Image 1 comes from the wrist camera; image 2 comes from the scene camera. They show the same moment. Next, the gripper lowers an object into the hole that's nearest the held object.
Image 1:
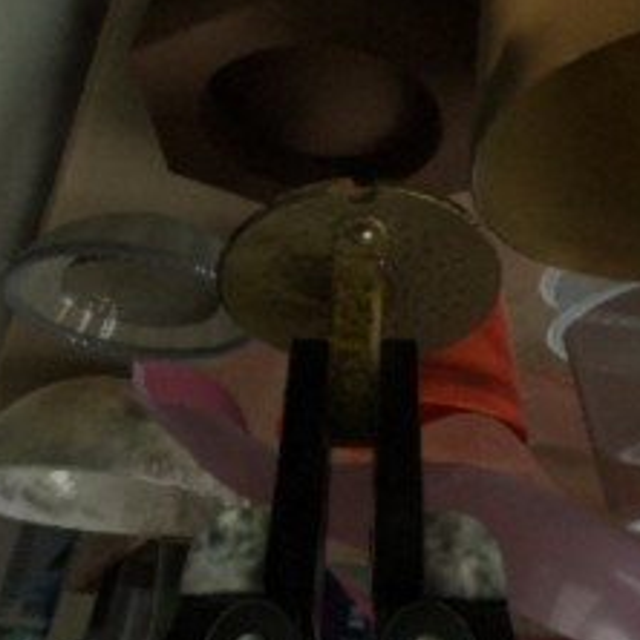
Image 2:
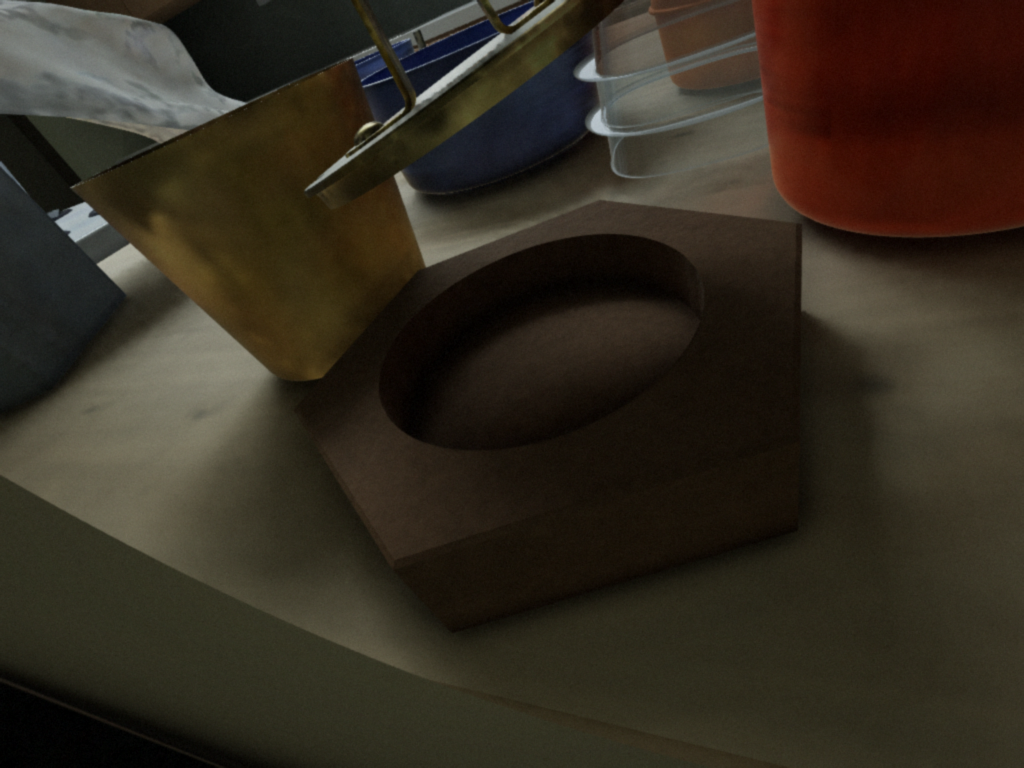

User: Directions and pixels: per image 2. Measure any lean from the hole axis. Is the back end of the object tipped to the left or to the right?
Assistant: left
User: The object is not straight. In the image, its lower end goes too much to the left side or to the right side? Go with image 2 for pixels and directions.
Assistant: right
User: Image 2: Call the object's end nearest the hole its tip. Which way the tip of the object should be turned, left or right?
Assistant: It should be turned to the left.
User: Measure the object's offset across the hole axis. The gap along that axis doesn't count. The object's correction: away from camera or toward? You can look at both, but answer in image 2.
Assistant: Toward the camera.
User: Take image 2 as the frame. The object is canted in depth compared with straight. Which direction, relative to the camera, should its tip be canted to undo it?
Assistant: Away from the camera
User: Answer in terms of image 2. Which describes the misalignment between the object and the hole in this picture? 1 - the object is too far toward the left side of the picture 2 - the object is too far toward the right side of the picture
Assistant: 2
